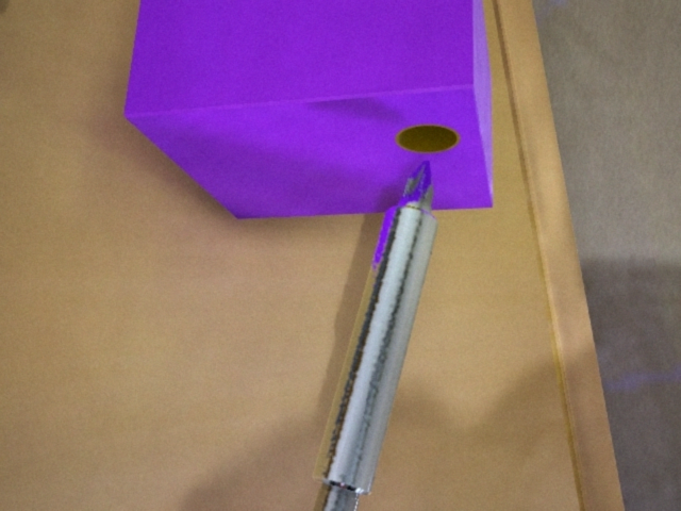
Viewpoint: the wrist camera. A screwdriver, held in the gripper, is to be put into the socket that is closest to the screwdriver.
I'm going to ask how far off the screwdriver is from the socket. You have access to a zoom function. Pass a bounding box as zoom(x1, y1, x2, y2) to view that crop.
zoom(330, 120, 600, 390)
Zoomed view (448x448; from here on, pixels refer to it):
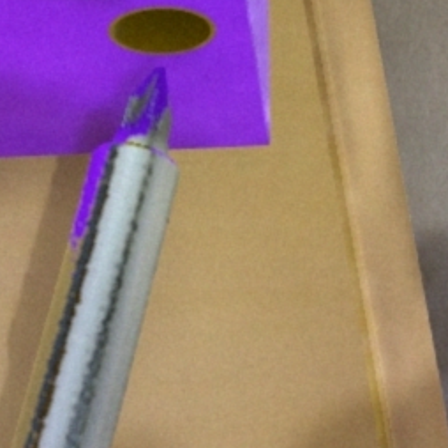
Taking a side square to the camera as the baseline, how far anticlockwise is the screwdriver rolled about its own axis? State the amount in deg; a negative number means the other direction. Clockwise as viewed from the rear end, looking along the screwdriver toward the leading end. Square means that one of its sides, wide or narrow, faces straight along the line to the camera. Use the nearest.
15
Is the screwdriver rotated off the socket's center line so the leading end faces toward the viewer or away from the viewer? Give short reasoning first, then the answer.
If it were straight, the screwdriver would be seen about 66° from end-on
It's seen about 62° from end-on
Its rear end leans 66 - 62 = 4° toward the viewer, so its leading end points away from the viewer
=> away
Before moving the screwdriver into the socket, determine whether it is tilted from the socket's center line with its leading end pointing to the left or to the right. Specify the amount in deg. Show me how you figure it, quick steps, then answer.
Leading end at (161, 68)
30 mm back along its center line: (93, 330)
If it were straight, that would be at (157, 344)
The difference has a component of 64.2 px to the left
At about 10.04 px/mm, that's 64.2 / 10.04 = 6.4 mm
Its rear end leans asin(6.4 / 30) = 12° that way, so its leading end points to the right
=> right, 12 degrees
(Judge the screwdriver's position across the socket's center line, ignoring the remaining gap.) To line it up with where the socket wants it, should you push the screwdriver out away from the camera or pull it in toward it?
Push out
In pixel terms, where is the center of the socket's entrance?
(161, 31)
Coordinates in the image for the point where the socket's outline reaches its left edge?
(113, 31)
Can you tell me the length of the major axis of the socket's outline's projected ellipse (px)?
97 px
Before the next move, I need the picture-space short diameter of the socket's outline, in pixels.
43 px
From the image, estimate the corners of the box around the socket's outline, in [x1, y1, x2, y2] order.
[113, 9, 210, 52]
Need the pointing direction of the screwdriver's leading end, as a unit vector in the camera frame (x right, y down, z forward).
[0.26, -0.91, 0.33]
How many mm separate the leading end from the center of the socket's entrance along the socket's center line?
6.1 mm
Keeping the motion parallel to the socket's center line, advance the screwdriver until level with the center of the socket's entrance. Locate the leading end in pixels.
(162, 17)
